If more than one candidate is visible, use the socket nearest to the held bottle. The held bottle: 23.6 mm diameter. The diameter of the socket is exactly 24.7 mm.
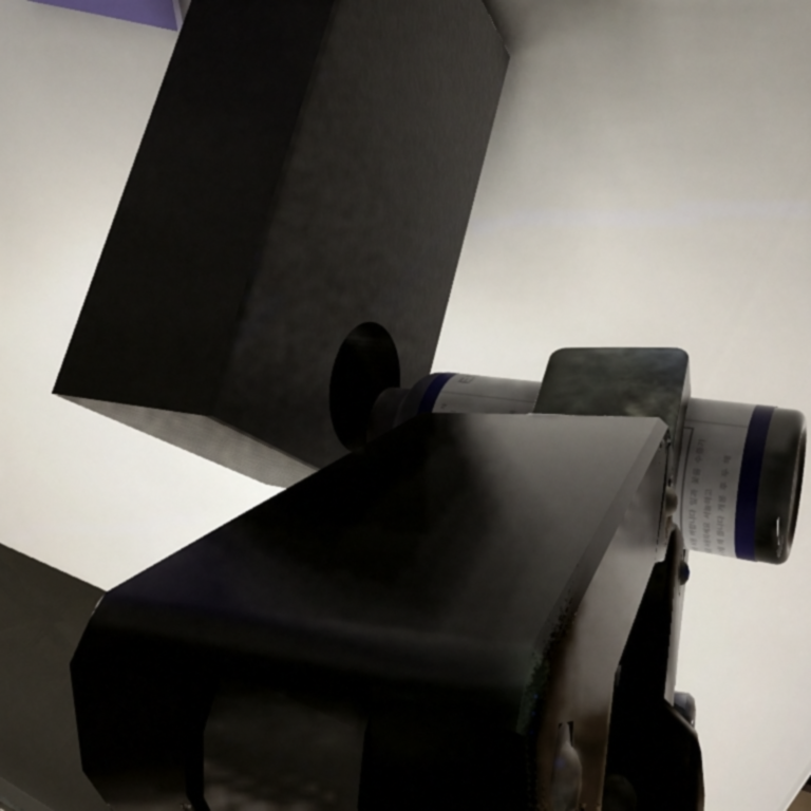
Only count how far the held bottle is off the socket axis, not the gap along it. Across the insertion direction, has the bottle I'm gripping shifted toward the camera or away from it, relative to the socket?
It has shifted away from the camera.

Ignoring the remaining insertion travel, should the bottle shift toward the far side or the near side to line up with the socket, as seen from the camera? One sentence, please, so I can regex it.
It should shift toward the near side.

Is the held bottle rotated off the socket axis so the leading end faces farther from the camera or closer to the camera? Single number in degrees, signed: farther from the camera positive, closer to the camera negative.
-1

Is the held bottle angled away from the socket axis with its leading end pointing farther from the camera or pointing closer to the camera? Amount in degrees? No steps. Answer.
1 deg closer
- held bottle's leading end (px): (388, 429)
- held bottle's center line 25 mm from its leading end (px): (514, 447)
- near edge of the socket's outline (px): (330, 382)
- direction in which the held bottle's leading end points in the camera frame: [-0.88, -0.11, 0.47]
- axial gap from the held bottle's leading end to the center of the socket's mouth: 4.8 mm
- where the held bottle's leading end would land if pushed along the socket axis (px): (366, 426)
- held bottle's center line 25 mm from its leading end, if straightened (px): (513, 447)
